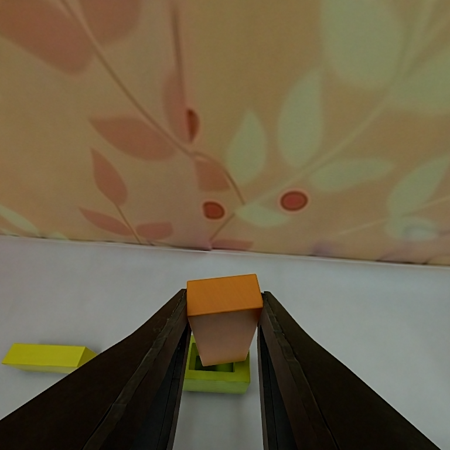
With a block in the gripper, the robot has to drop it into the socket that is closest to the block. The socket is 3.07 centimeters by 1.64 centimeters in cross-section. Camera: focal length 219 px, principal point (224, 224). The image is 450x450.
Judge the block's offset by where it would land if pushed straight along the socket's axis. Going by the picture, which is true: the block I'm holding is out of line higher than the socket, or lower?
higher
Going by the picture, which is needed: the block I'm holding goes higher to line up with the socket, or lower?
lower
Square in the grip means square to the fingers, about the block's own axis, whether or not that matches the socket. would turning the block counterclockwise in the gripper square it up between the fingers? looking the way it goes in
no
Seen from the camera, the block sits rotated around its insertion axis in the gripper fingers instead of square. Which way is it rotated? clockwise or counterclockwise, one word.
counterclockwise
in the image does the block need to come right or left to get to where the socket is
left
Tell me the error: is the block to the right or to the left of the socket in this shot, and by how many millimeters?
To the right, 7.2 millimeters
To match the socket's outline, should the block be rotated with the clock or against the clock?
with
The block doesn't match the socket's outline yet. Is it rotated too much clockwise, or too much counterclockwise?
It's rotated too much counterclockwise.
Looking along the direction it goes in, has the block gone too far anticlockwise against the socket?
Yes
